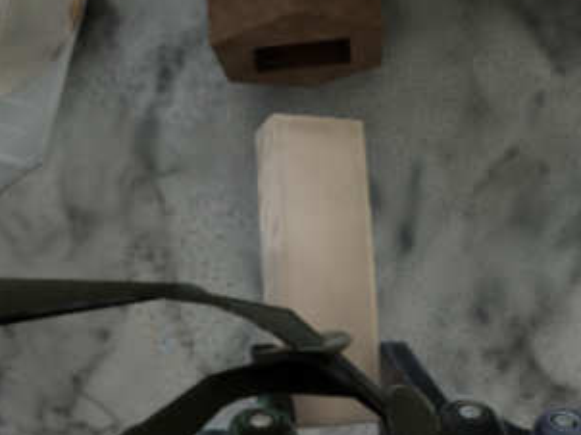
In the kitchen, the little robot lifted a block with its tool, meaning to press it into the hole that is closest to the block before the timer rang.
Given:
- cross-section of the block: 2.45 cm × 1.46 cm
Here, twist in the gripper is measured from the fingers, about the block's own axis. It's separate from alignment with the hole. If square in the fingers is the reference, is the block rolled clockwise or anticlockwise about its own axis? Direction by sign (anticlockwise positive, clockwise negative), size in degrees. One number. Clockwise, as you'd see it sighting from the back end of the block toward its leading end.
-13
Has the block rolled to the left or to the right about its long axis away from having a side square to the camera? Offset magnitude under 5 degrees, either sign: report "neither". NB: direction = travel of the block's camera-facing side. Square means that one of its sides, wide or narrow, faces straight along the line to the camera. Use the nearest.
Right
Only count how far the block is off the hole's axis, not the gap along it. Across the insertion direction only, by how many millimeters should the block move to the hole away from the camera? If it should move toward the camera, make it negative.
+3.0 mm
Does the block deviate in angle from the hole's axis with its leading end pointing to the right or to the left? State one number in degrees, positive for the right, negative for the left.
1
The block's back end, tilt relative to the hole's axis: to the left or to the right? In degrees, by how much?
Left, 1 degree
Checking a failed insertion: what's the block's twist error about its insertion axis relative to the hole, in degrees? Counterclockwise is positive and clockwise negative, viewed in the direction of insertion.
-26°
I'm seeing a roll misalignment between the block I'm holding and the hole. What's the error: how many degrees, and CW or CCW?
26° CW
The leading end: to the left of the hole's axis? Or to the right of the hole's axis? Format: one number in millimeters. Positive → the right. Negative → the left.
-0.1
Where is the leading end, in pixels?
(308, 125)
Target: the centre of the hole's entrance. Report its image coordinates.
(301, 56)
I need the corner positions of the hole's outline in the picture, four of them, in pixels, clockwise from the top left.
(246, 49), (350, 37), (351, 63), (256, 73)
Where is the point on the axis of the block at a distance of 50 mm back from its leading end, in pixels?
(320, 320)
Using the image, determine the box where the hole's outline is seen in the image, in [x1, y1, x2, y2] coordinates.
[246, 37, 351, 73]
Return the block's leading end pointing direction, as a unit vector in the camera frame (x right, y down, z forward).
[-0.04, -1.00, 0.04]
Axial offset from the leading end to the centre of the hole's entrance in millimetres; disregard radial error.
21.3 mm
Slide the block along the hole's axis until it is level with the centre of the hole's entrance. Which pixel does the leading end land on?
(300, 51)
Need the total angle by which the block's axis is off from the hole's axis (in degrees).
2 degrees
